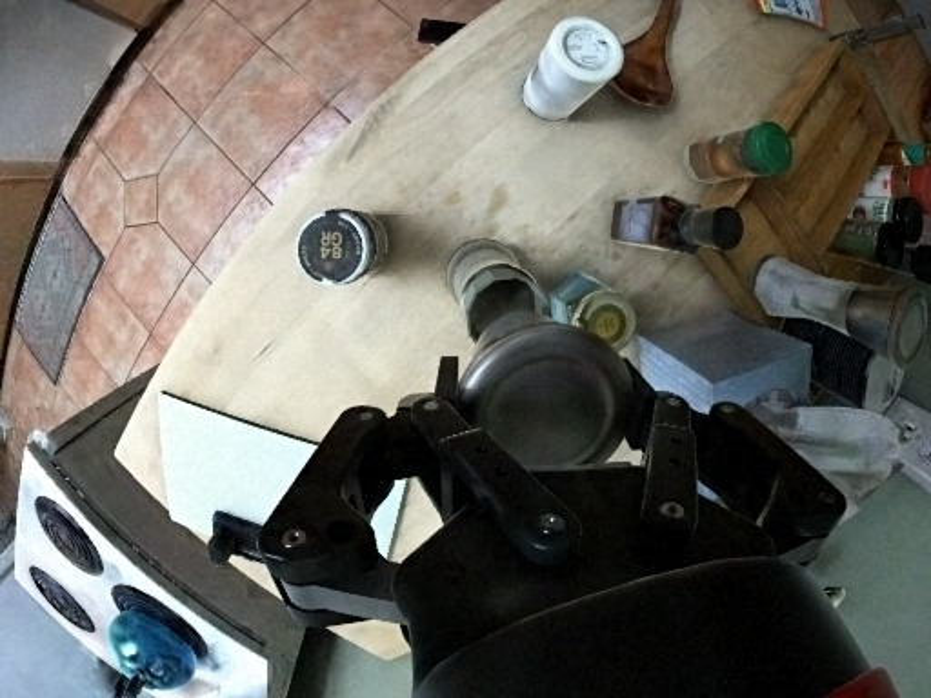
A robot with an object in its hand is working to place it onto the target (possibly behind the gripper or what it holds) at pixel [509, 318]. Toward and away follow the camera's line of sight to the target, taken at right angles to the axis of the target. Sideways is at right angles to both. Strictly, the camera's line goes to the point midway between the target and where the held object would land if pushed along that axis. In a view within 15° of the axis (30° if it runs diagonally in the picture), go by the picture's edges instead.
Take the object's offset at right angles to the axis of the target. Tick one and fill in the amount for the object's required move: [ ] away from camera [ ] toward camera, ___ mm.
Toward camera, 18.4 mm

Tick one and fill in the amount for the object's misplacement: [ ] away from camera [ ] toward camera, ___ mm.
Away from camera, 18.4 mm
